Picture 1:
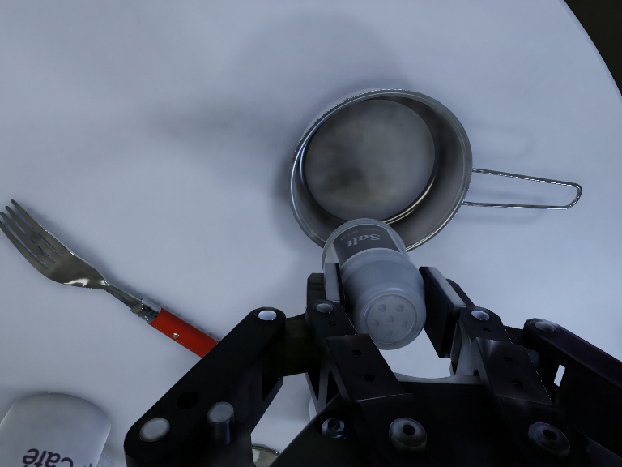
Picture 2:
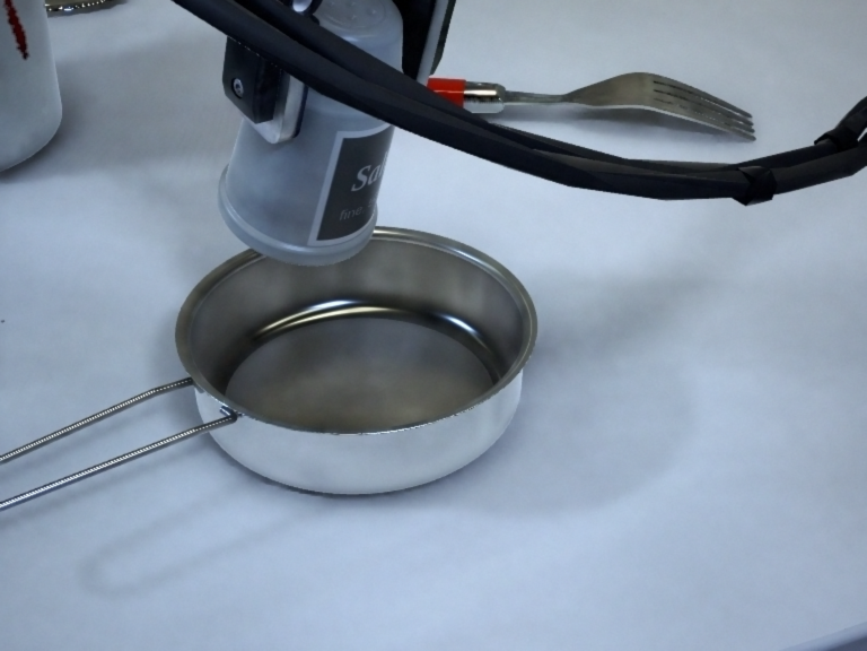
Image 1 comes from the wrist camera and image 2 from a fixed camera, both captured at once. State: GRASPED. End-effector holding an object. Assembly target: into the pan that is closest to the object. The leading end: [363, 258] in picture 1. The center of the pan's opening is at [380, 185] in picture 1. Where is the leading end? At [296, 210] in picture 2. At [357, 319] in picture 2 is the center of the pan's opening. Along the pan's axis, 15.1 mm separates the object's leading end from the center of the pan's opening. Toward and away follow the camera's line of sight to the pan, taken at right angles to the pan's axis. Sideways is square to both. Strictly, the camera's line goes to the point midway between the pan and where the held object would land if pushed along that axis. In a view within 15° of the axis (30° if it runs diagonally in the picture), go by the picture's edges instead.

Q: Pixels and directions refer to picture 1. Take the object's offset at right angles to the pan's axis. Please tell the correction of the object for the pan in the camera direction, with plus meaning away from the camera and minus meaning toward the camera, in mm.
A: -29.8 mm
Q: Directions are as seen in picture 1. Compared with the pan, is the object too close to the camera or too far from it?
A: Too far
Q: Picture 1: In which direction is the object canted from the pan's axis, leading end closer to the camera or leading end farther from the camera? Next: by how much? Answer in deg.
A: farther, 18°
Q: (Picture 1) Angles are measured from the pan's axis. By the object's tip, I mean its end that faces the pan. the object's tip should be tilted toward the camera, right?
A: yes
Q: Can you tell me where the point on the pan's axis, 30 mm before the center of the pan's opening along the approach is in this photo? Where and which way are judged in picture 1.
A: [394, 214]
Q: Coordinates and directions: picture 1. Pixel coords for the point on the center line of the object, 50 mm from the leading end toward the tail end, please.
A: [379, 296]
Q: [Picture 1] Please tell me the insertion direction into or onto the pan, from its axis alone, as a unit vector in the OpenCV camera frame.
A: [-0.07, -0.54, 0.84]
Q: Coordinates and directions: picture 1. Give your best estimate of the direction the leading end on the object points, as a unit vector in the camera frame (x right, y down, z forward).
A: [-0.01, -0.25, 0.97]
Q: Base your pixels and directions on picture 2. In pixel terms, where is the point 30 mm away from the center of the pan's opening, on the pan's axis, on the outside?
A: [353, 225]
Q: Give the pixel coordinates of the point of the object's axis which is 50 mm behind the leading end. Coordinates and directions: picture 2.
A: [333, 71]
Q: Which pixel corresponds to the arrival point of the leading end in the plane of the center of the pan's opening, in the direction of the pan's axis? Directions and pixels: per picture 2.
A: [298, 255]
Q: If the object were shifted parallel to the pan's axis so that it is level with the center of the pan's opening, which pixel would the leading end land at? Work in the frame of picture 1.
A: [358, 243]
